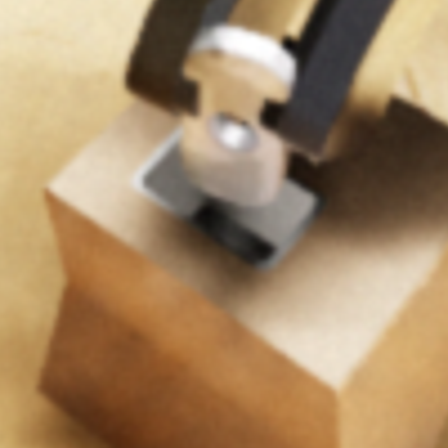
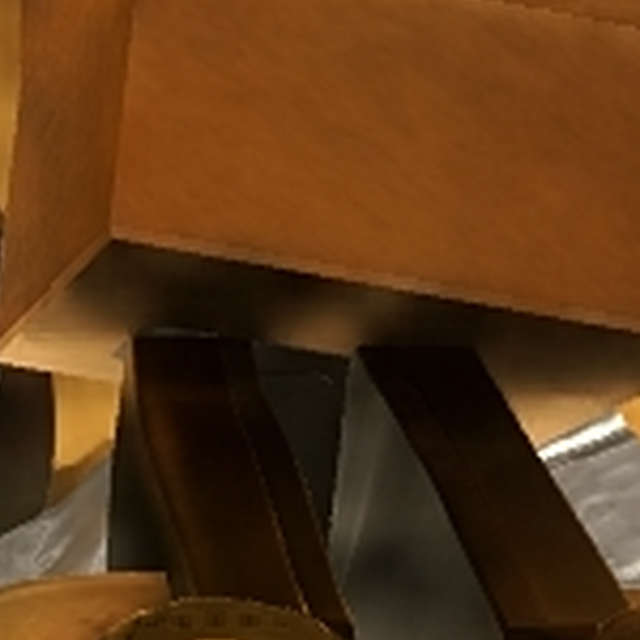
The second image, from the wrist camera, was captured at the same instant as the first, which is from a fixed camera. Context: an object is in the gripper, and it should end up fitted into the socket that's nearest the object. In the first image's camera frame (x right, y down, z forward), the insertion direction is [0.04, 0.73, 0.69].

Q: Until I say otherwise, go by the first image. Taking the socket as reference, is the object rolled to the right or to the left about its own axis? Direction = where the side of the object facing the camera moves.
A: right
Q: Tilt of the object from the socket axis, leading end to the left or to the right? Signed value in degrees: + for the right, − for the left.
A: -6
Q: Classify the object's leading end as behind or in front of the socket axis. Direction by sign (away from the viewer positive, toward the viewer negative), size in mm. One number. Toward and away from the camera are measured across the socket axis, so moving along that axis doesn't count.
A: -0.2
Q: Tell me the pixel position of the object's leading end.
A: (231, 189)
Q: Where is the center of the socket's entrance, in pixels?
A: (227, 191)
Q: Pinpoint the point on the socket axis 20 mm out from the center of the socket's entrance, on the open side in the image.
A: (213, 62)
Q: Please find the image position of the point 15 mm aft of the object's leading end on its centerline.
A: (238, 101)
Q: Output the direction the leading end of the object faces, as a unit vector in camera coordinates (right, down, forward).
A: [-0.06, 0.69, 0.72]
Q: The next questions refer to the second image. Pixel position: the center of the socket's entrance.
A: (268, 364)
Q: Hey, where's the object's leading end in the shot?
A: (275, 374)
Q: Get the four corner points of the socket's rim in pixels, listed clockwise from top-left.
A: (121, 359), (161, 324), (421, 370), (369, 402)
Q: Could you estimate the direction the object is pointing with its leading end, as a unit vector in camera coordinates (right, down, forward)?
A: [0.02, -0.96, 0.28]
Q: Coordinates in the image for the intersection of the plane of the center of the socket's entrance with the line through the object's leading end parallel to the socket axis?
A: (276, 365)
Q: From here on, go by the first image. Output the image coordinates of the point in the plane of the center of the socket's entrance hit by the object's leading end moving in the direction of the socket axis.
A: (232, 192)
